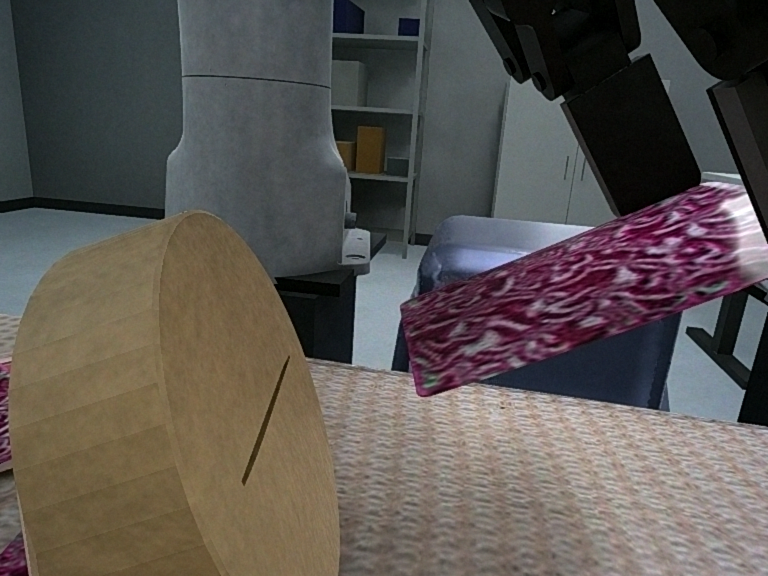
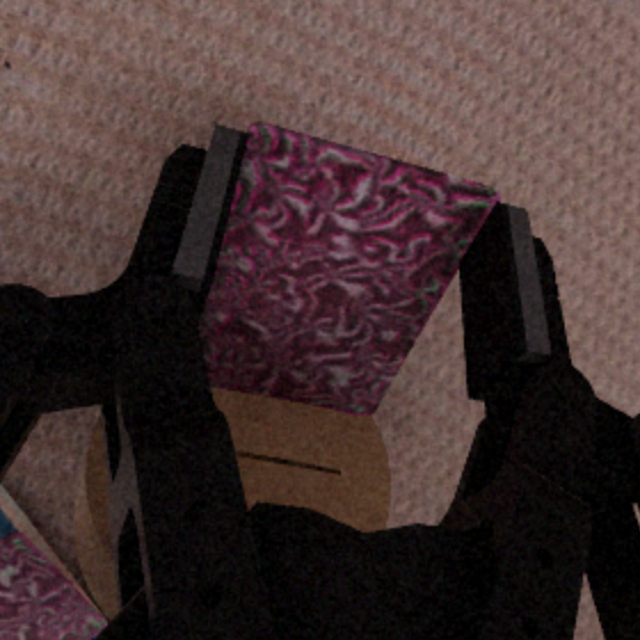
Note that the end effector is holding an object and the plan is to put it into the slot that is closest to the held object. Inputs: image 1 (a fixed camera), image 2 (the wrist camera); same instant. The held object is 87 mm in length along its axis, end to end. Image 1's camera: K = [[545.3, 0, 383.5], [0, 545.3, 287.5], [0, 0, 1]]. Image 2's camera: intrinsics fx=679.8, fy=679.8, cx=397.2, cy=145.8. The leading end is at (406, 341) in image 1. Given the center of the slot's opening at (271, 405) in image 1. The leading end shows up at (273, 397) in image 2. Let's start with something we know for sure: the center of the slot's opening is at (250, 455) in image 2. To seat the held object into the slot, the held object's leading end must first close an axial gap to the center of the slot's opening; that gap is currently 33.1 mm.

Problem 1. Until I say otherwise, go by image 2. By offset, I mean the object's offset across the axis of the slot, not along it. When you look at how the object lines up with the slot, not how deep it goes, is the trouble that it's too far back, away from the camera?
No
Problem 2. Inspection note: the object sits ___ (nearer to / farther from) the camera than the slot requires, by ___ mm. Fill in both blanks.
Nearer to, 4 mm
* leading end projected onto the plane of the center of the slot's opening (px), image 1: (266, 386)
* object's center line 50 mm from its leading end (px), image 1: (623, 259)
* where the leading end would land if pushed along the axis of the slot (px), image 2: (242, 467)
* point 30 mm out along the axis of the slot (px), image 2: (278, 393)
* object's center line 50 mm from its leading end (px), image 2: (329, 276)
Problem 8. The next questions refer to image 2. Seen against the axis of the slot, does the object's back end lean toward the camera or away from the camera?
toward
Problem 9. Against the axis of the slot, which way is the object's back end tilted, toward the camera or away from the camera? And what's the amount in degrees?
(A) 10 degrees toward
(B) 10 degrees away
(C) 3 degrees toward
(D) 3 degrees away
C
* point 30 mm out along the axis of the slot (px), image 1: (399, 365)
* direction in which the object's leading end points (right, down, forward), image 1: [-0.93, 0.36, 0.07]
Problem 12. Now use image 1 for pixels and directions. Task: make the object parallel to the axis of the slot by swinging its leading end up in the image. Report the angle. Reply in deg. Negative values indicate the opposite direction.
3
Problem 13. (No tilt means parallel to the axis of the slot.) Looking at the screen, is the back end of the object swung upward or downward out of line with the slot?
upward
